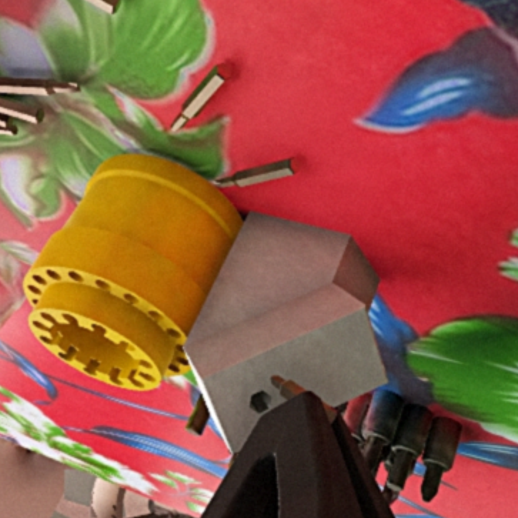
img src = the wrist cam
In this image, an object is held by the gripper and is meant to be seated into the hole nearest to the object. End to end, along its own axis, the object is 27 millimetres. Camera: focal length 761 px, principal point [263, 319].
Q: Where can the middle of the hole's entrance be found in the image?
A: [260, 402]

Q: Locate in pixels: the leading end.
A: [272, 377]

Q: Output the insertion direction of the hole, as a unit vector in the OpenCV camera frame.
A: [-0.28, -0.30, 0.91]

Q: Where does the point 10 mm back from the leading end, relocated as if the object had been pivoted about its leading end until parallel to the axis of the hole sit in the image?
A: [286, 395]

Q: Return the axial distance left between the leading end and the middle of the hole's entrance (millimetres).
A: 4.7

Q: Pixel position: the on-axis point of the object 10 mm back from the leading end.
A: [290, 391]

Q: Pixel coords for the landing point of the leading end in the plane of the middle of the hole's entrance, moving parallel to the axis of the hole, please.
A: [266, 370]

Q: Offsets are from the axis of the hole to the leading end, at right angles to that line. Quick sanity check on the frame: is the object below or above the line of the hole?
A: Above

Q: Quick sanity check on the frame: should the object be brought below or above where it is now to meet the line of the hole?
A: Below

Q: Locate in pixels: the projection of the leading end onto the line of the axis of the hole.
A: [266, 410]

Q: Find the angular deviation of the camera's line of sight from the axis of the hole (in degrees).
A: 29

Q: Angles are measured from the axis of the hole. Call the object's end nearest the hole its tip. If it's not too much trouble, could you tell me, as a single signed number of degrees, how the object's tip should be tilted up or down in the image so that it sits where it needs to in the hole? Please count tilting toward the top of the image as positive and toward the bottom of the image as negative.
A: +4°

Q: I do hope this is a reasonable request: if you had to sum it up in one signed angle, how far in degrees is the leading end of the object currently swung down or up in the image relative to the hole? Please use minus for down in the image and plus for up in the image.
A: -4°

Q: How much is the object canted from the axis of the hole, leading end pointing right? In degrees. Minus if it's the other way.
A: -6
